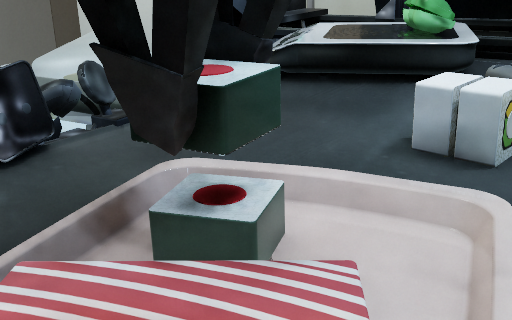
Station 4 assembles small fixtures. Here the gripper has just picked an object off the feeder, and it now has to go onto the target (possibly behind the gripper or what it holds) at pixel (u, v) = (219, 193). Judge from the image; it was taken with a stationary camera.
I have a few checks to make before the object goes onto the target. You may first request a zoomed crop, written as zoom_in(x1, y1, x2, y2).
zoom_in(90, 0, 360, 270)
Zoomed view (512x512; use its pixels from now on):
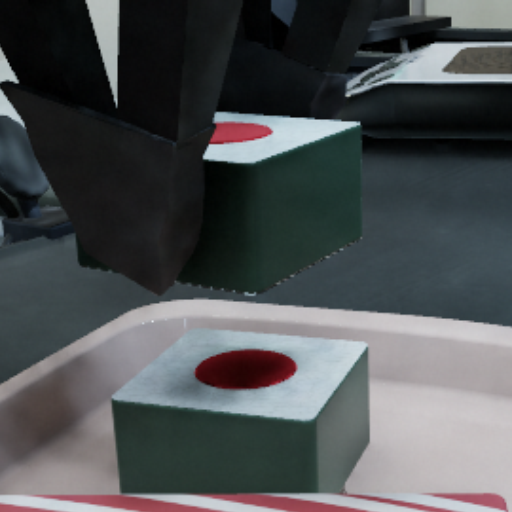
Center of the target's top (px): [245, 367]
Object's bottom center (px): [224, 253]
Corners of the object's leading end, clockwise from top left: [73, 267], [199, 217], [366, 238], [256, 298]
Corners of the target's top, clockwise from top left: [104, 397], [191, 325], [371, 340], [313, 420]
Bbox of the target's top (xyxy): [104, 325, 371, 420]
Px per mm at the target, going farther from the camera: 2.1
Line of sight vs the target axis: 68 degrees
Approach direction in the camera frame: [0.03, 0.95, 0.32]
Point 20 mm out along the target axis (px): [240, 261]
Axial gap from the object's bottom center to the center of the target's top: 21.3 mm
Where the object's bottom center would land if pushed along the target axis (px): [231, 365]

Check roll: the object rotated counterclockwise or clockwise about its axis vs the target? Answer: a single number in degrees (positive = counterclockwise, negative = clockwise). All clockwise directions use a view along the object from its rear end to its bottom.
-12

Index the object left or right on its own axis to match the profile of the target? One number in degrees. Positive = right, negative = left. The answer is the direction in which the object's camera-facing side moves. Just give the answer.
12

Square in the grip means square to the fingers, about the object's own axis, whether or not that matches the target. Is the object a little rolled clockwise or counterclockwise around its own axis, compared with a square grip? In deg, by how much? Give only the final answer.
Clockwise, 7 degrees

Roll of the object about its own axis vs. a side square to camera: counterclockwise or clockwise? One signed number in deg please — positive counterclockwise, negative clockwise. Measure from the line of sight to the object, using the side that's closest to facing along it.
-35
